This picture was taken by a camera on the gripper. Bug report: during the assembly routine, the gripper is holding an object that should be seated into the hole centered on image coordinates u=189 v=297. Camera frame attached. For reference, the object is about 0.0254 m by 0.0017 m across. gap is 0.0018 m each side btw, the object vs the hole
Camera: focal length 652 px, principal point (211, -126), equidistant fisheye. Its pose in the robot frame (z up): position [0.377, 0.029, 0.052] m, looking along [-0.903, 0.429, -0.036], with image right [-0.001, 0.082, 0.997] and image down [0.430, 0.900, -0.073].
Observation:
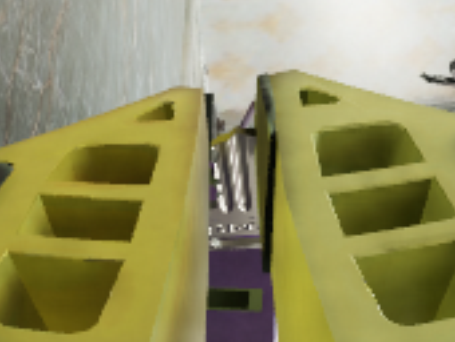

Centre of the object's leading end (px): (247, 245)
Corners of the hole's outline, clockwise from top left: (132, 284), (249, 290), (248, 309), (128, 302)
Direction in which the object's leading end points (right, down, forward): [0.08, 0.79, 0.61]
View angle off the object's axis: 20 degrees
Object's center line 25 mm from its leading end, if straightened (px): (241, 176)
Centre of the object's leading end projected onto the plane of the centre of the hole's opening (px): (251, 298)

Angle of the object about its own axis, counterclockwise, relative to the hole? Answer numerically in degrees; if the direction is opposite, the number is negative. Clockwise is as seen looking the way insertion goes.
+6

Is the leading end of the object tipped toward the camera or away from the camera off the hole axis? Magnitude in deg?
Away, 12 degrees

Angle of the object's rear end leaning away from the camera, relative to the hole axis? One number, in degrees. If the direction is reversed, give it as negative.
-12

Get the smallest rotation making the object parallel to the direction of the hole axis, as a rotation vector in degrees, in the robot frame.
[0, 0, -12]

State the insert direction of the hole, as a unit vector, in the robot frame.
[0.00, 1.00, 0.00]

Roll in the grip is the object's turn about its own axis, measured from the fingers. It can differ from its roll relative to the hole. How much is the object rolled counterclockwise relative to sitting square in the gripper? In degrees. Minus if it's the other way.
+1

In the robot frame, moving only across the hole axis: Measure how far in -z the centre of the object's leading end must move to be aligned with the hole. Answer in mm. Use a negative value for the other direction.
+15.1

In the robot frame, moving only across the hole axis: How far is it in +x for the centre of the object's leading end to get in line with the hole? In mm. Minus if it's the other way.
-0.9

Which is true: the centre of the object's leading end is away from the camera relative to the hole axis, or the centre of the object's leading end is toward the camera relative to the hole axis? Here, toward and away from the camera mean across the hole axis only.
Toward

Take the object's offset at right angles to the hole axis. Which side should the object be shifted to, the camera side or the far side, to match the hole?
The far side, 2.9 mm.

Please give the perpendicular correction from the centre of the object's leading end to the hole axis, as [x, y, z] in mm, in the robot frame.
[-0.9, 0.0, -15.1]
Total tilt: 12 degrees
